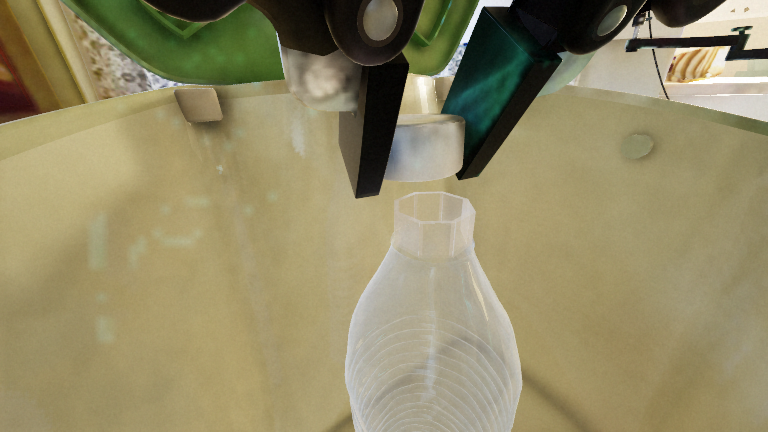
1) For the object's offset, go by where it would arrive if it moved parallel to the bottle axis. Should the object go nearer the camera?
Yes
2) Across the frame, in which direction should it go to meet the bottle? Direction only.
right
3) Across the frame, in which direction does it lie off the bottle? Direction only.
left
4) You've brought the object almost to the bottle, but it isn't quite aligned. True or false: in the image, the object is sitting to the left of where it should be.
True
